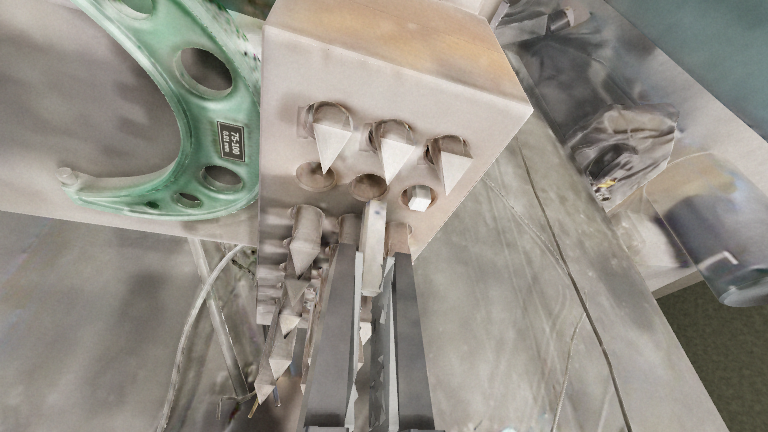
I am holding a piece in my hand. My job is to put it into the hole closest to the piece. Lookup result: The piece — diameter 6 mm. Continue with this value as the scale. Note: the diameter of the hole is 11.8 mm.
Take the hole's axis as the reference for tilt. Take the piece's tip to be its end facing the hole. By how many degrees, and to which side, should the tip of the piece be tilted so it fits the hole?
4° to the left

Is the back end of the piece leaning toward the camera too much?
No

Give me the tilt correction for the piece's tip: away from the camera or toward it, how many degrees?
Away from the camera, 10°

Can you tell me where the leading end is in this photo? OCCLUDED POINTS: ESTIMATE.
[374, 205]

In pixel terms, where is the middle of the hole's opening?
[368, 188]

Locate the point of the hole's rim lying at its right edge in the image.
[387, 188]

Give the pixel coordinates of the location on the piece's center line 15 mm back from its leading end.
[370, 251]

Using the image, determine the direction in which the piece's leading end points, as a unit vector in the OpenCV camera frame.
[0.06, -0.89, 0.46]

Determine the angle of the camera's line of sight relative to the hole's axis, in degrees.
48°

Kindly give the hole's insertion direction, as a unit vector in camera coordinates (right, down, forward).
[-0.01, -0.79, 0.61]

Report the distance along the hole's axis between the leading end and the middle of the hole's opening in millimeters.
6.9 mm

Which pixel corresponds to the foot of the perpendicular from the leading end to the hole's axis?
[368, 205]

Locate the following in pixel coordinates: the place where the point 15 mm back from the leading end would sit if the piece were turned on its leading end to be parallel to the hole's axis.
[374, 247]
